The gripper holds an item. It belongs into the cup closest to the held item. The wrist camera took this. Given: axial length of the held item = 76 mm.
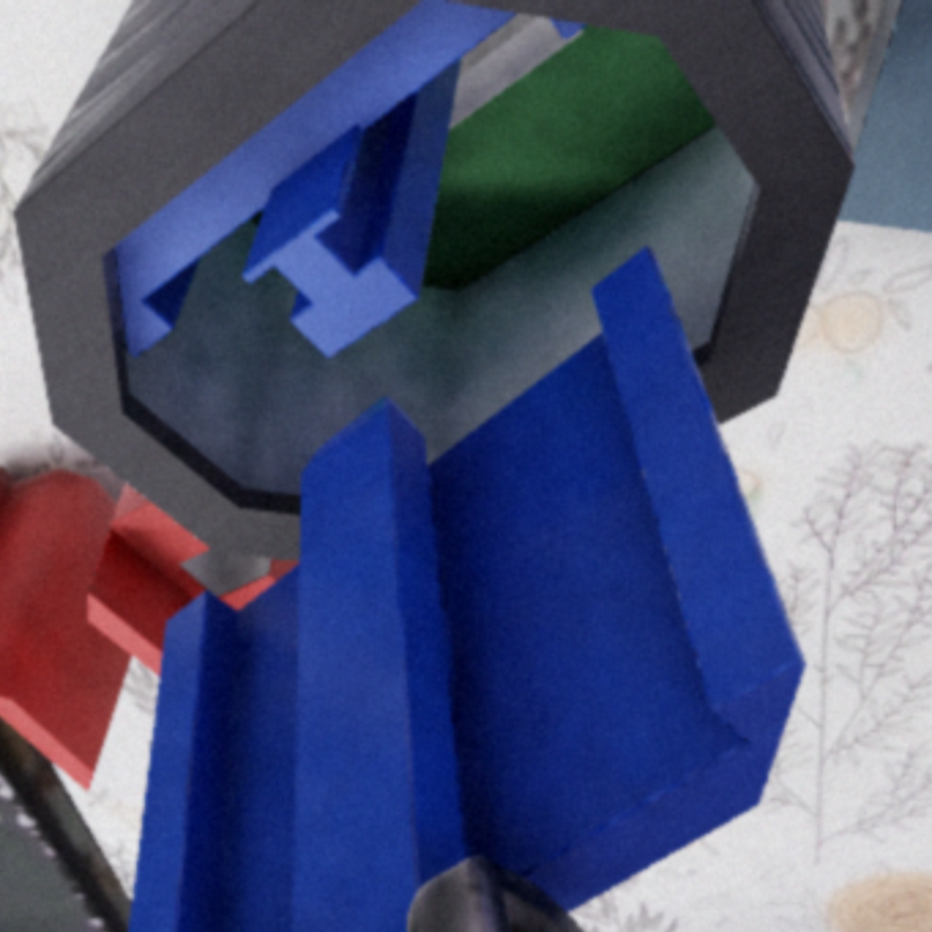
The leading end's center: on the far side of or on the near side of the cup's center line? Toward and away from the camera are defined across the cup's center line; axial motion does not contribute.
Far side
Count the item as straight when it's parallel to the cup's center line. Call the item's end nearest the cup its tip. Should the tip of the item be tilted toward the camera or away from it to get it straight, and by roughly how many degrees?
Toward the camera, 6.5°
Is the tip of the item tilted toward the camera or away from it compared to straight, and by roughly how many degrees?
Away from the camera, 6.5°
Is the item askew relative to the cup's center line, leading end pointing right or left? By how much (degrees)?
8.0° left
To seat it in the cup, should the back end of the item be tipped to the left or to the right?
left
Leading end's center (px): [404, 466]
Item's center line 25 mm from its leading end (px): [415, 616]
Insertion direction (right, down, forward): [0.03, -0.76, 0.65]
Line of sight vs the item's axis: 36.2°
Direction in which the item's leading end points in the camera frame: [-0.13, -0.70, 0.70]
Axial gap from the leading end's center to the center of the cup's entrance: 13.2 mm
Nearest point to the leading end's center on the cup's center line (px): [400, 383]
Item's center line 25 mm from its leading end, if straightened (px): [376, 631]
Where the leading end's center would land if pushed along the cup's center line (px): [416, 392]
